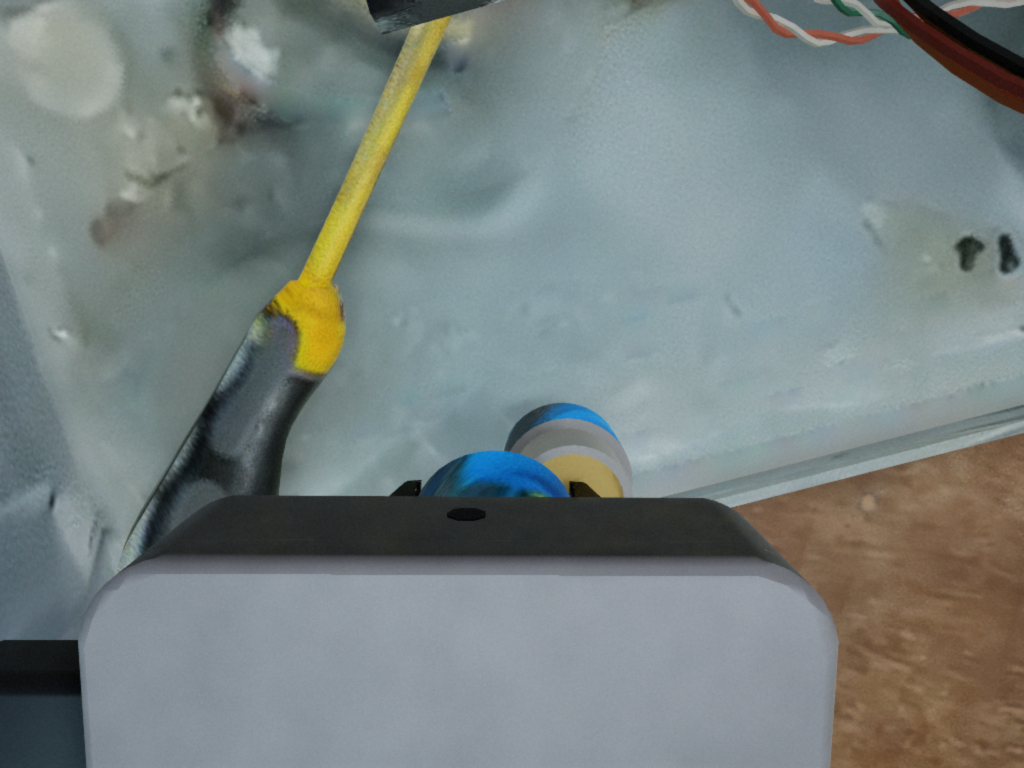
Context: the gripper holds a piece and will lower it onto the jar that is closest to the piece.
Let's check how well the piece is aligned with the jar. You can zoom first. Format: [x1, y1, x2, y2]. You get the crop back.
[310, 310, 710, 710]
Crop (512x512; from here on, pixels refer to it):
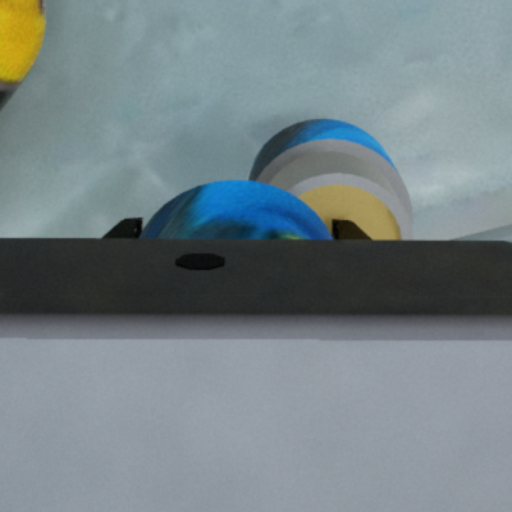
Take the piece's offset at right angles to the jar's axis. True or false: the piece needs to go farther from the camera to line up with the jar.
True
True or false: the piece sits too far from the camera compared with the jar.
False
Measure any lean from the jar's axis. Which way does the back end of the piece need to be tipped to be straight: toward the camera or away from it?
The back end needs to be tipped toward the camera.
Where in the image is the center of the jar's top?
[336, 249]
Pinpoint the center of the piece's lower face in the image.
[235, 269]
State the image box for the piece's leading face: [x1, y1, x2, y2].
[133, 177, 337, 355]
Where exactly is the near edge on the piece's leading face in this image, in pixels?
[223, 177]
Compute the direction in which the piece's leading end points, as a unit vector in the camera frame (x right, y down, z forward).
[-0.02, -0.37, 0.93]
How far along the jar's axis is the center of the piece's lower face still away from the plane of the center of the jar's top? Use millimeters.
11 mm
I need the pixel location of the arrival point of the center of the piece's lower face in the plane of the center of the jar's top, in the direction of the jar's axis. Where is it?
[236, 248]
